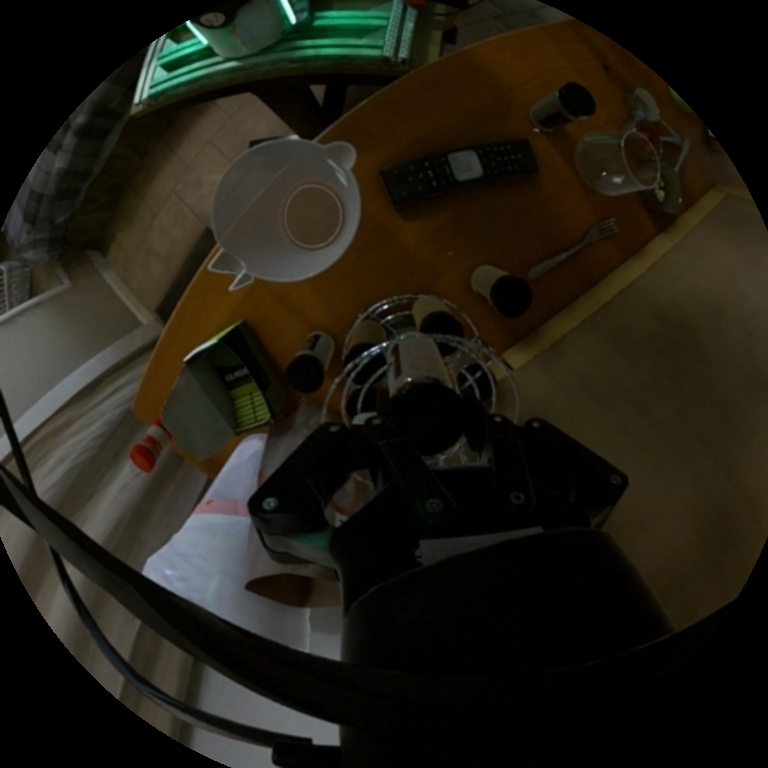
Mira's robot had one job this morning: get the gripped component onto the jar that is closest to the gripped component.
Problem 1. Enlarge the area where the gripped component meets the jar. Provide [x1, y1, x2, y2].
[350, 340, 490, 480]
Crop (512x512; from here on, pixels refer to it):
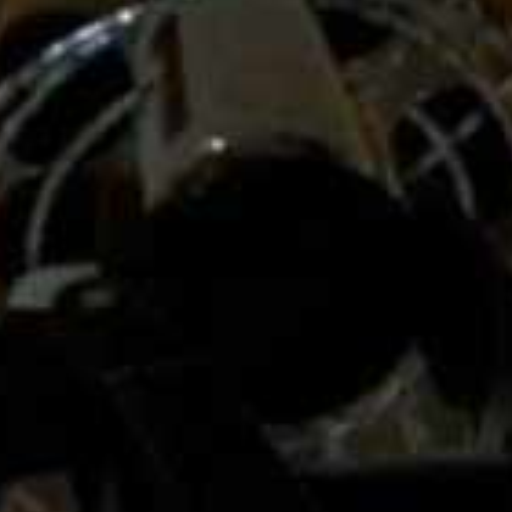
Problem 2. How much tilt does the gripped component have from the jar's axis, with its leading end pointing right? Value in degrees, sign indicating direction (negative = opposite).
-3
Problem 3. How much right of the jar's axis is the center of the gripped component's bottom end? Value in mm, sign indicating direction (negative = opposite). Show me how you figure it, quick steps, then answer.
Leading end at (275, 268), jar at (267, 238)
Gap along the axis ≈ 7.9 mm
Pushed straight on, it lands at (269, 240)
Its miss has a component of 1.9 px right
Scale that way ≈ 5.93 px/mm
Offset = 1.9 / 5.93 = 0.3 mm
=> 0.3
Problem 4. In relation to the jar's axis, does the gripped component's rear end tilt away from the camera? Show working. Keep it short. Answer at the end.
If it were straight, the gripped component would be seen about 38° from end-on
It's seen about 24° from end-on
Its rear end leans 38 - 24 = 14° toward the camera, so its leading end points away from the camera
=> No
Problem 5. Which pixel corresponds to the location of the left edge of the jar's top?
(145, 263)
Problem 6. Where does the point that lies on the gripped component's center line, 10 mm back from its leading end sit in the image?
(284, 294)
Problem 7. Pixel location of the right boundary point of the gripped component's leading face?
(408, 237)
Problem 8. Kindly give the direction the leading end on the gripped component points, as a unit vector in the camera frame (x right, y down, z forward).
[0.00, -0.29, 0.96]
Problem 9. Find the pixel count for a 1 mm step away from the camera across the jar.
4.8
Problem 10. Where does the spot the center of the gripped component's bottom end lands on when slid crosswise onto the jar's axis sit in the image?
(272, 267)
